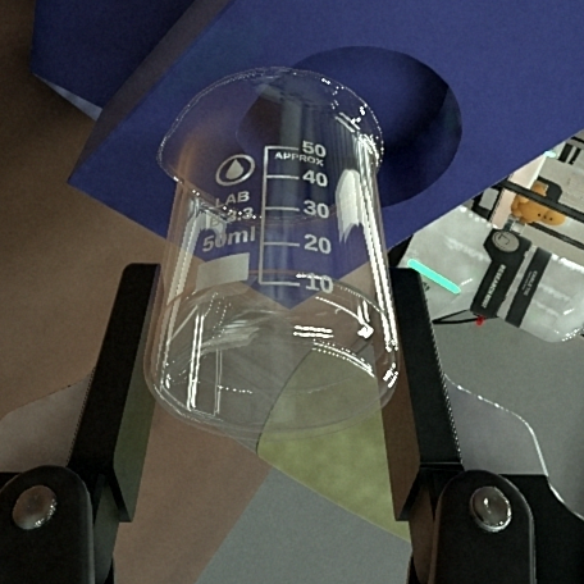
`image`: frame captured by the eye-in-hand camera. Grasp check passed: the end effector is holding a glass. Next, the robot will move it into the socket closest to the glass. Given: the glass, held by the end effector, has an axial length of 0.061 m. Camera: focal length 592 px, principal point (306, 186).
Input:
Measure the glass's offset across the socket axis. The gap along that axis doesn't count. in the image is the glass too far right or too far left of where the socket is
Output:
too far left
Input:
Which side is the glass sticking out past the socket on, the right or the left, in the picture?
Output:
left
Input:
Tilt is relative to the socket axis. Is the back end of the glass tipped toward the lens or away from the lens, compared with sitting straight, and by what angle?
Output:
Away from the lens, 2°
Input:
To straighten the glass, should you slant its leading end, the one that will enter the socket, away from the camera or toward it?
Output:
away
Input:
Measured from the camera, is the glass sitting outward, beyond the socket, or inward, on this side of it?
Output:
Outward
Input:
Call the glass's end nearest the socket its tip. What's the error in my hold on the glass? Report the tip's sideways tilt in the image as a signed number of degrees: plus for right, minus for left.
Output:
-3°
